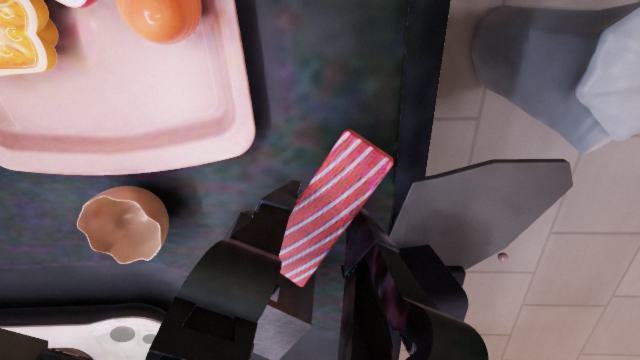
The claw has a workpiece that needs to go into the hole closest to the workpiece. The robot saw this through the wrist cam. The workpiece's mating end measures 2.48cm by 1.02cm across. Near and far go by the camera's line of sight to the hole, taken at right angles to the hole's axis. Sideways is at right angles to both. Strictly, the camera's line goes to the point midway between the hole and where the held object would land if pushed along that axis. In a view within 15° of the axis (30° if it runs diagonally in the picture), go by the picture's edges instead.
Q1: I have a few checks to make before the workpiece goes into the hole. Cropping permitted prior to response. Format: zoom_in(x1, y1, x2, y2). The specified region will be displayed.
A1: zoom_in(140, 80, 390, 330)
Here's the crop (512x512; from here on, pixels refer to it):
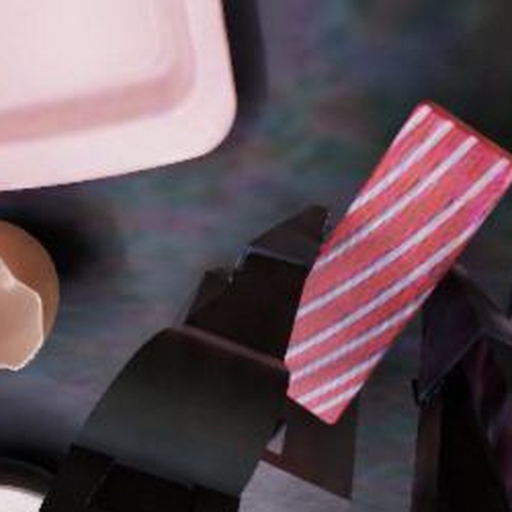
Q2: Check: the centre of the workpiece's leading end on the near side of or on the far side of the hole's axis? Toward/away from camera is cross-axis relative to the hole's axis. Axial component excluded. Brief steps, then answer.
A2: Leading end at [294, 386], hole at [238, 415]
Gap along the axis ≈ 12.6 mm
Pushed straight in, it lands at [269, 418]
Its miss has a component of 18.0 px to the far side
Scale that way ≈ 3.02 px/mm
Offset = 18.0 / 3.02 = 6.0 mm
So: Far side
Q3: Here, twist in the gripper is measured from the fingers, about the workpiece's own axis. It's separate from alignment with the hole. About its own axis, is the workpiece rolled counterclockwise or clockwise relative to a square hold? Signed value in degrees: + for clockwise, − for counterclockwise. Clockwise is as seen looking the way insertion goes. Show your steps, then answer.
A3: Across its leading end, its midline runs from [252, 357] to [336, 416]
Square in the fingers, that would run from [248, 366] to [338, 406]
So it's rolled about 18° clockwise
So: +18
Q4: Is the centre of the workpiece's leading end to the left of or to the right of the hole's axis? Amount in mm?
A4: 6.3 mm right
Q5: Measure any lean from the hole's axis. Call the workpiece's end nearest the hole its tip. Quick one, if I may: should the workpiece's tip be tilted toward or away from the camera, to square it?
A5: Away
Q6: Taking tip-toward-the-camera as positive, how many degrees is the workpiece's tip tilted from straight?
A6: 8 degrees
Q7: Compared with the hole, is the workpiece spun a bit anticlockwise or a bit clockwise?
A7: clockwise
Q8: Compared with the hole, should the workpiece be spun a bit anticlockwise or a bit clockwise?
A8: anticlockwise
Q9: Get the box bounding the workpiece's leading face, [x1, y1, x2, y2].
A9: [244, 348, 341, 427]
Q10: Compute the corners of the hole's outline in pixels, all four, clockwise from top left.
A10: [196, 377], [287, 421], [280, 455], [184, 410]
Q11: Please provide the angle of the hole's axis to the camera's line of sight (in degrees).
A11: 45
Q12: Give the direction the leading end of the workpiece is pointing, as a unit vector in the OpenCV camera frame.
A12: [-0.53, 0.80, 0.29]
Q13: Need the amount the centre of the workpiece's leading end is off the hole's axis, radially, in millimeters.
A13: 8.7
